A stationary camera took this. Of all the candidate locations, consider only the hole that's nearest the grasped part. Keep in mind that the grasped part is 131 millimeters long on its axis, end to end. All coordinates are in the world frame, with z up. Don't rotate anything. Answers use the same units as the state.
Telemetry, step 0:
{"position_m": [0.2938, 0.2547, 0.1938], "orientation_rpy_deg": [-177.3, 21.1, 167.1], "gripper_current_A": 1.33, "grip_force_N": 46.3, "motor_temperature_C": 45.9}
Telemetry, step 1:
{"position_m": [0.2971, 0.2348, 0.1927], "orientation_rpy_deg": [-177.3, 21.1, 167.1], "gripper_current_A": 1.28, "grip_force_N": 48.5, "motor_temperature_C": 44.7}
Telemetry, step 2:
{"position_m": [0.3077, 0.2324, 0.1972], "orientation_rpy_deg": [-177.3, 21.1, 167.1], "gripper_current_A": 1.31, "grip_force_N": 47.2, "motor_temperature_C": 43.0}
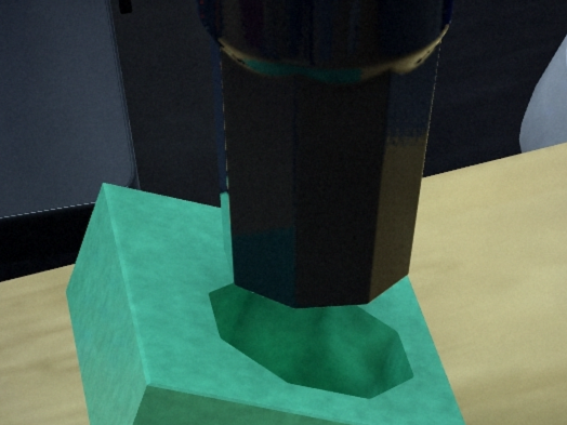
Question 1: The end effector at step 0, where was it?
[0.2938, 0.2547, 0.1938]
